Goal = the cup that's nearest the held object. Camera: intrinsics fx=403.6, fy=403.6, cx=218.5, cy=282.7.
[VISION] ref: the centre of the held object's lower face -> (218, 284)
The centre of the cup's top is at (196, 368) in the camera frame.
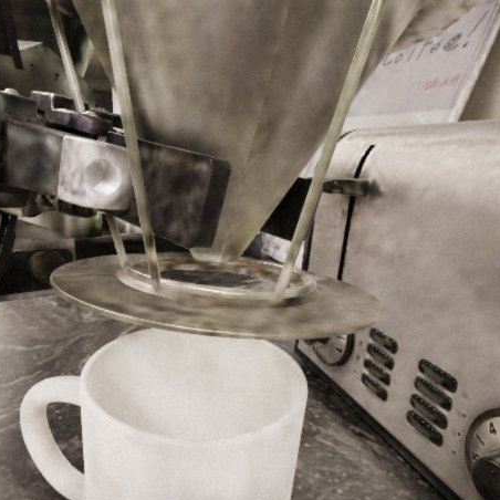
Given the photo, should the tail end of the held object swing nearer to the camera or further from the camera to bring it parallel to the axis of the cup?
nearer
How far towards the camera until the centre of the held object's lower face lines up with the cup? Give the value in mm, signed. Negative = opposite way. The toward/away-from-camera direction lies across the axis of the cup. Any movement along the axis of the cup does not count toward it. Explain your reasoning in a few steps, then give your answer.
Bottom at (218, 284), cup at (196, 368)
Gap along the axis ≈ 32.6 mm
Pushed straight on, it lands at (212, 373)
Its miss has a component of 4.3 px nearer to the camera
Scale that way ≈ 1.46 px/mm
Offset = 4.3 / 1.46 = 2.9 mm
So: -2.9
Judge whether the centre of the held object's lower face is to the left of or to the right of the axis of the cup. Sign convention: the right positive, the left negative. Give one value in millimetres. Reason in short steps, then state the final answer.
Bottom at (218, 284), cup at (196, 368)
Gap along the axis ≈ 32.6 mm
Pushed straight on, it lands at (212, 373)
Its miss has a component of 16.7 px to the right
Scale that way ≈ 2.85 px/mm
Offset = 16.7 / 2.85 = 5.9 mm
So: +5.9
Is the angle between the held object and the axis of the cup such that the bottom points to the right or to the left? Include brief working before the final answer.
Bottom at (218, 284)
50 mm back along its center line: (234, 120)
If it were straight, that would be at (229, 118)
The difference has a component of 6.0 px to the right
At about 3.43 px/mm, that's 6.0 / 3.43 = 1.7 mm
Its tail end leans asin(1.7 / 50) = 2° that way, so its bottom points to the left
So: left
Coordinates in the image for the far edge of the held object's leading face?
(217, 260)
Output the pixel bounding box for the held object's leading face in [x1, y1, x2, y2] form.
[51, 257, 382, 340]
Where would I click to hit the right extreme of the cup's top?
(306, 374)
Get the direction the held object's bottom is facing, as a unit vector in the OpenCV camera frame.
[-0.10, 0.97, 0.21]
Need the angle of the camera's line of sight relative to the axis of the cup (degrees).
60 deg
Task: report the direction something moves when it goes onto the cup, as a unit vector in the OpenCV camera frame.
[-0.06, 0.95, 0.30]
